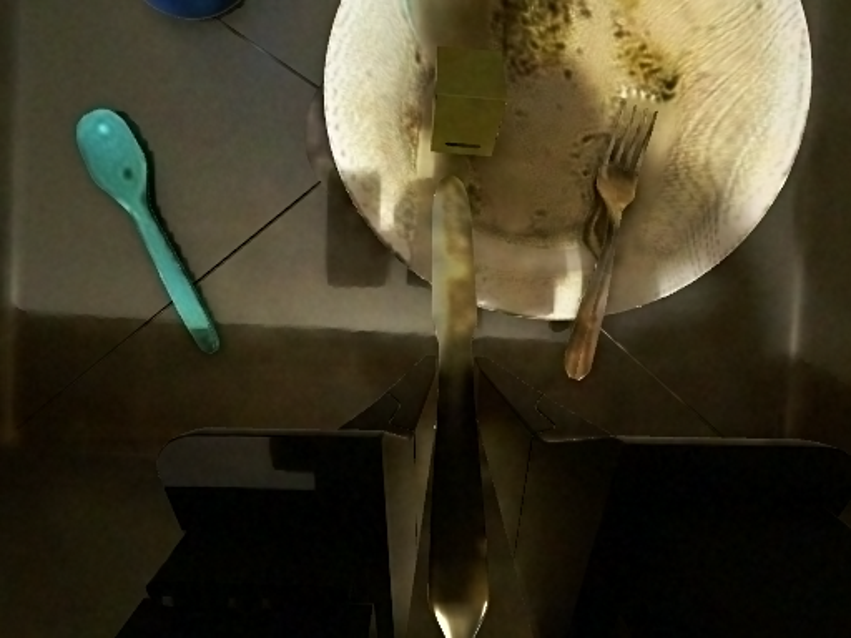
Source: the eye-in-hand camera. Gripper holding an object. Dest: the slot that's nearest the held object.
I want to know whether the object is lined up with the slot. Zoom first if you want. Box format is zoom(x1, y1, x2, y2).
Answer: zoom(330, 100, 540, 310)
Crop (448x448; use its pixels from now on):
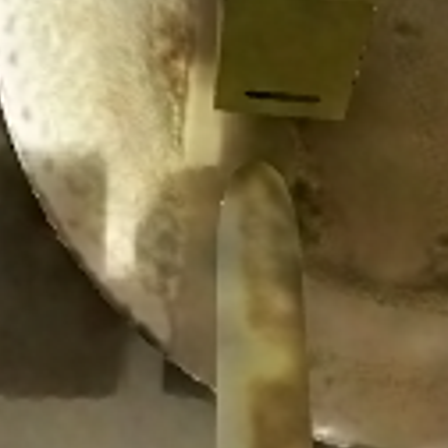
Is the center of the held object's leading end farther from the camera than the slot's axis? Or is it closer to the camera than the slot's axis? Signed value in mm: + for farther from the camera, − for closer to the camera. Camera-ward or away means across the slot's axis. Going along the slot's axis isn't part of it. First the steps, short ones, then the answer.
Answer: Leading end at (256, 161), slot at (282, 97)
Gap along the axis ≈ 23.8 mm
Pushed straight in, it lands at (256, 92)
Its miss has a component of 6.9 px closer to the camera
Scale that way ≈ 3.77 px/mm
Offset = 6.9 / 3.77 = 1.8 mm
So: -1.8
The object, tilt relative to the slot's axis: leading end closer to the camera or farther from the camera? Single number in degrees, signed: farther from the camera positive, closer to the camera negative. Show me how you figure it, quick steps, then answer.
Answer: If it were straight, the object would be seen about 40° from end-on
It's seen about 41° from end-on
Its rear end leans 41 - 40 = 1° farther from the camera, so its leading end points closer to the camera
So: -1
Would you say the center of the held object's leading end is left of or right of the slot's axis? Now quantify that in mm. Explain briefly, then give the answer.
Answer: Leading end at (256, 161), slot at (282, 97)
Gap along the axis ≈ 23.8 mm
Pushed straight in, it lands at (256, 92)
Its miss has a component of 26.3 px left
Scale that way ≈ 4.11 px/mm
Offset = 26.3 / 4.11 = 6.4 mm
So: left, 6.4 mm
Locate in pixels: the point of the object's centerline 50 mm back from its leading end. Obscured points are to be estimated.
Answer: (258, 342)
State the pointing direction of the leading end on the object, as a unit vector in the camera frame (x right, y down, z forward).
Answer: [0.03, -0.91, 0.41]
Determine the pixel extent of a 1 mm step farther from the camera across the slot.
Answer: 3.7
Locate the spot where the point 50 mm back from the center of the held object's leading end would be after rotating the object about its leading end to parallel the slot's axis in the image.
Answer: (257, 341)
